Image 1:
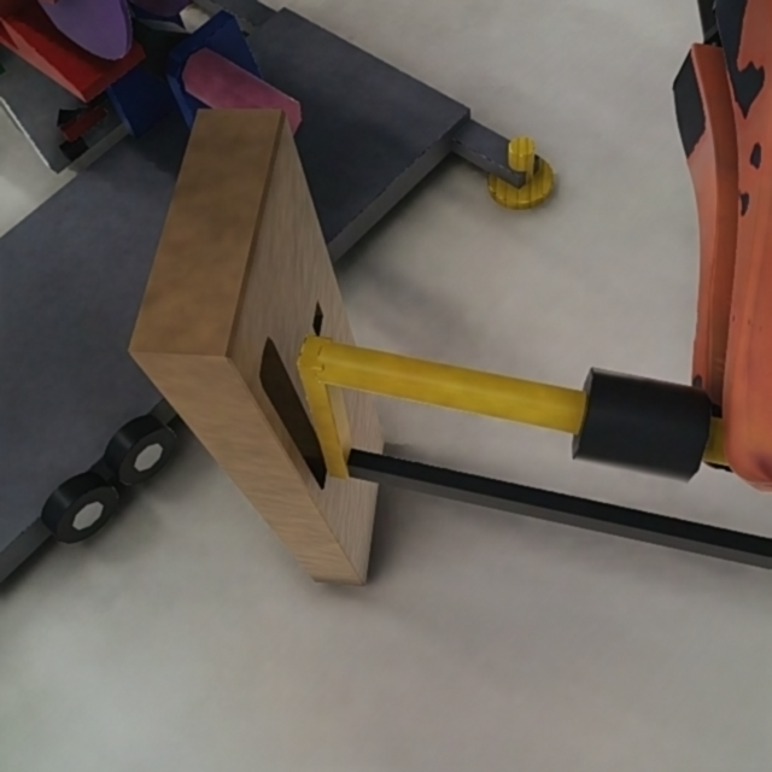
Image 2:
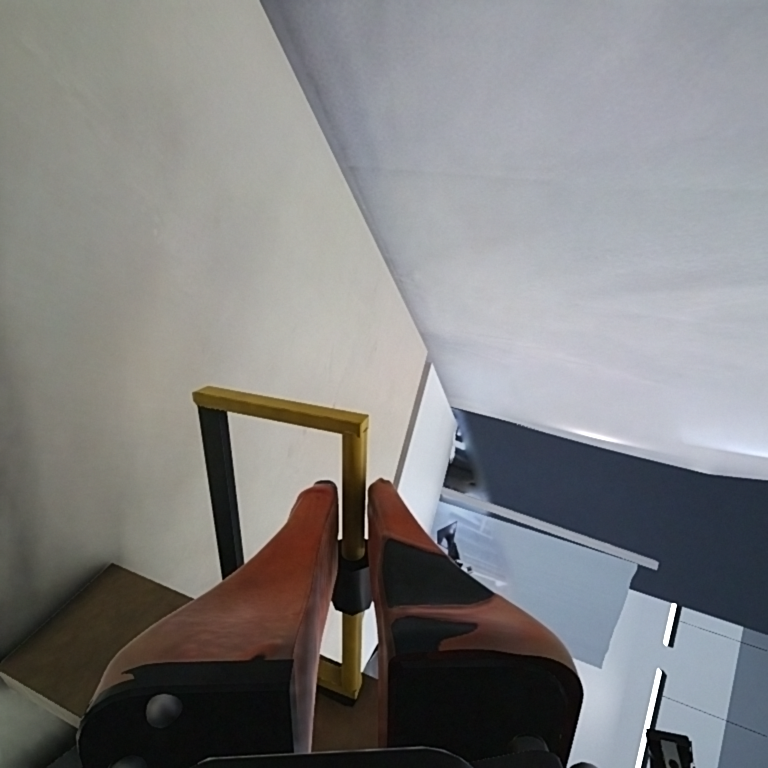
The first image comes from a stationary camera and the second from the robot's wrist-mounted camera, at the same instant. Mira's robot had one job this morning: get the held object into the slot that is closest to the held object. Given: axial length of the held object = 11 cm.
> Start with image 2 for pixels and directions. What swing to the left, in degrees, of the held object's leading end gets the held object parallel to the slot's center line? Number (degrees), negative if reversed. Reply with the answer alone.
0.0

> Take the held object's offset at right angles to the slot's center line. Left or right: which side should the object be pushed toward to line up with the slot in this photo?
left

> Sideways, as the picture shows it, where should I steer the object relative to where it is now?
Further left

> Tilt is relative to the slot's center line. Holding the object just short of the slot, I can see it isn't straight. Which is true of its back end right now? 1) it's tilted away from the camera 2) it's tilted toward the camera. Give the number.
1

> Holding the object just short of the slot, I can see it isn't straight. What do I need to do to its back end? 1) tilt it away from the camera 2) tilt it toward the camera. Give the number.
2

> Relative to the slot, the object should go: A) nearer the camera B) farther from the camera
B

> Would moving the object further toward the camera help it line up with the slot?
No
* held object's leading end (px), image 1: (319, 416)
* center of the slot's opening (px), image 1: (299, 425)
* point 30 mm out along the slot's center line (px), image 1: (453, 435)
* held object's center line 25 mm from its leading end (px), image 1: (446, 443)
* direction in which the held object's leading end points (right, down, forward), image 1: [-0.97, -0.20, 0.13]
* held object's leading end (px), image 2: (292, 665)
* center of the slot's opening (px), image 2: (290, 665)
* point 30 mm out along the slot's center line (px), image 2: (287, 620)
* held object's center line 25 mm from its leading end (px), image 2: (289, 618)
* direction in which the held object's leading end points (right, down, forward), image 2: [-0.04, 0.93, 0.35]
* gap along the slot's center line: 4 mm
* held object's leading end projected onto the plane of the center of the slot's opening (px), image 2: (292, 670)
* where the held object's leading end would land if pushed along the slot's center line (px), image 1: (298, 415)
